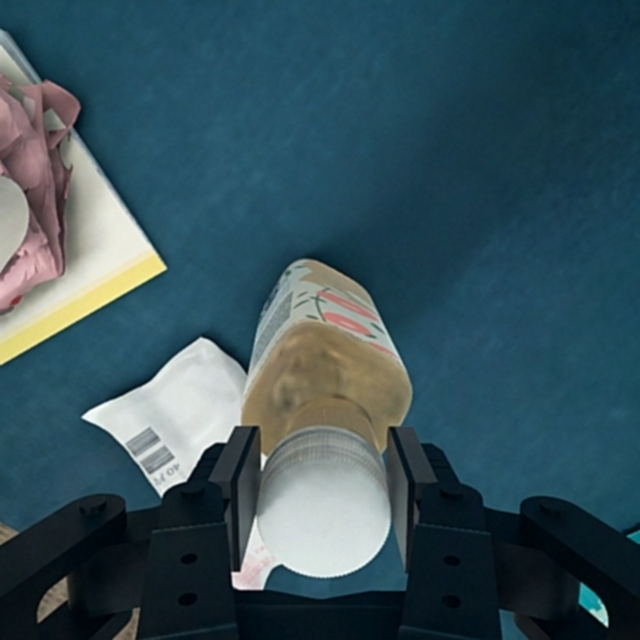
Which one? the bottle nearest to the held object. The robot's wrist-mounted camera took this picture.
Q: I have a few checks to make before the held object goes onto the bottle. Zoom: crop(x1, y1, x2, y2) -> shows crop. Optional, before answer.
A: crop(220, 370, 440, 590)
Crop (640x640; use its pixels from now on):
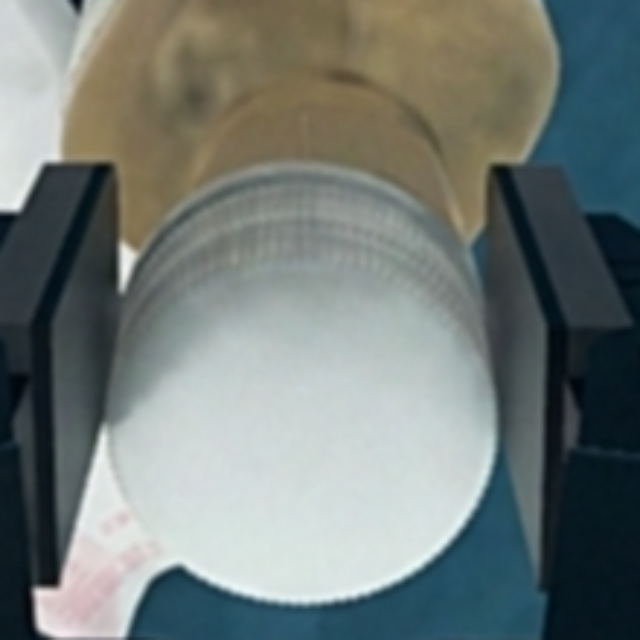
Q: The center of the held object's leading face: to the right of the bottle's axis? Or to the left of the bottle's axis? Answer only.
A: Left
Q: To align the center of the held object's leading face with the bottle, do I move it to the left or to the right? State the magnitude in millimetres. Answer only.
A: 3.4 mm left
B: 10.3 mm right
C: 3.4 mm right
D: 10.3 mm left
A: C
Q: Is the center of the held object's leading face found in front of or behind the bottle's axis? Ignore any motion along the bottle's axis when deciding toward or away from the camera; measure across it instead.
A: In front
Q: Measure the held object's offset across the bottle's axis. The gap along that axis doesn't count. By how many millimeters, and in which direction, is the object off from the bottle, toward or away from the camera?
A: 2.7 mm toward the camera
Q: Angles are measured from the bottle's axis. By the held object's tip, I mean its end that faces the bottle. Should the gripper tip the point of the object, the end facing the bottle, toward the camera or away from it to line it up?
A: Toward the camera
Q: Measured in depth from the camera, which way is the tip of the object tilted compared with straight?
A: Away from the camera
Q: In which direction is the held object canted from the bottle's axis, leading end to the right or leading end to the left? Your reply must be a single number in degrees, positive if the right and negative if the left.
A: 3
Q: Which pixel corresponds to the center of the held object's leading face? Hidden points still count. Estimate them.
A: (302, 332)
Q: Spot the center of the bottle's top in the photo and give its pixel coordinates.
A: (330, 298)
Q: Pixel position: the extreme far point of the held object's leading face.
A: (318, 496)
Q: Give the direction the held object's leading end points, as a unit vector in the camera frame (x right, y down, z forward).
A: [0.01, -0.20, 0.98]
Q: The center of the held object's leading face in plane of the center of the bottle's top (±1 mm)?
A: No
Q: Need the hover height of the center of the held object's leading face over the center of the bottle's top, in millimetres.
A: 9.3
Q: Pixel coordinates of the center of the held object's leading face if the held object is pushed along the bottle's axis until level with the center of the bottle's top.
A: (297, 280)
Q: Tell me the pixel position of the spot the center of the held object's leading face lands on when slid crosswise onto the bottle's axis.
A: (336, 350)
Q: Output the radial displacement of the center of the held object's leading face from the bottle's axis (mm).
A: 4.3
